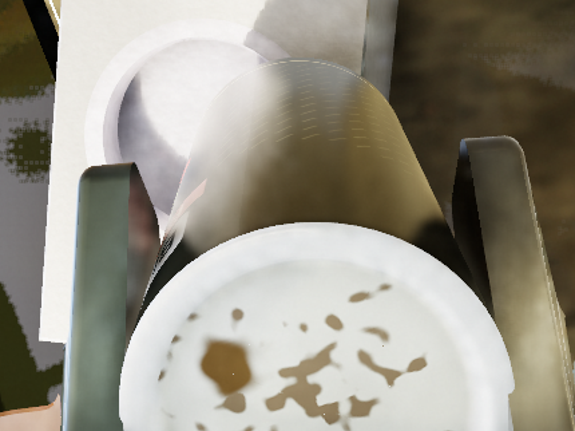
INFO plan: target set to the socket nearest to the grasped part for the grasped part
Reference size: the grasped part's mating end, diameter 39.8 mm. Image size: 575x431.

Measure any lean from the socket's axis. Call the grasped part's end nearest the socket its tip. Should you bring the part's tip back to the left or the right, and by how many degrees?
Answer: The right, 4.0°
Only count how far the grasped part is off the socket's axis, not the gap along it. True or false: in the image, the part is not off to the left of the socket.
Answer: True
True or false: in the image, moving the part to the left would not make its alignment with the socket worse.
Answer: True
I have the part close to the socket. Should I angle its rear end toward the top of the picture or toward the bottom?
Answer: Top
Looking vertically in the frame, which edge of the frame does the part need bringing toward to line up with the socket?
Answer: The top edge
